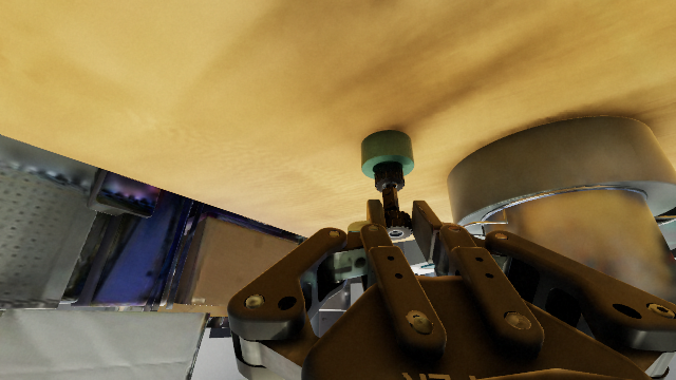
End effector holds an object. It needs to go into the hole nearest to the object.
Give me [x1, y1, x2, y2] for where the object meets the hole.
[330, 130, 450, 250]
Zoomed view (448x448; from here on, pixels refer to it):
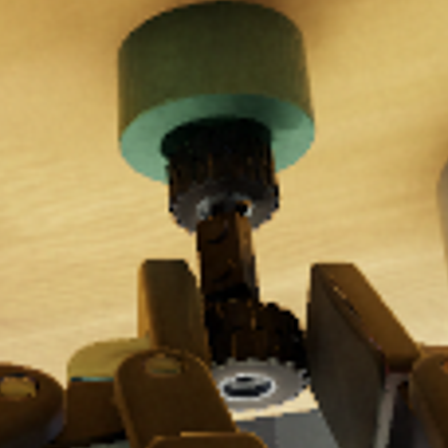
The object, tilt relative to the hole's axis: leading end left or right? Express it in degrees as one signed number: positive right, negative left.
-2
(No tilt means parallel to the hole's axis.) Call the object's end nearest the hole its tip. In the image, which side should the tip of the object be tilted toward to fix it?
Right
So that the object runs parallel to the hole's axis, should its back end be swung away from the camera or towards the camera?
away
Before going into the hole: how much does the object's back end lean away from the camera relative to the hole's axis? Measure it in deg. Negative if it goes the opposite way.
-11
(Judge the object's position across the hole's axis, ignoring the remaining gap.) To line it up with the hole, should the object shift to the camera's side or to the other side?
the camera's side
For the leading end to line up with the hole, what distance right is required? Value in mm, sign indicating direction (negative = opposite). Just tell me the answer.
-0.4
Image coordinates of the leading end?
[219, 162]
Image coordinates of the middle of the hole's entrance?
[216, 144]
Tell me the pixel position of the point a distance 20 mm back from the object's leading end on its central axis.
[229, 246]
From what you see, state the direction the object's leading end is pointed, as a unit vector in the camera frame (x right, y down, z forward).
[0.02, -0.81, 0.59]
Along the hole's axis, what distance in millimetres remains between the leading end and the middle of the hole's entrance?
2.4 mm
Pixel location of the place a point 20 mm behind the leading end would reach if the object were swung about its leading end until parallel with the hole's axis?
[226, 256]
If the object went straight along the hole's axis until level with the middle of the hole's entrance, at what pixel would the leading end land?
[218, 151]
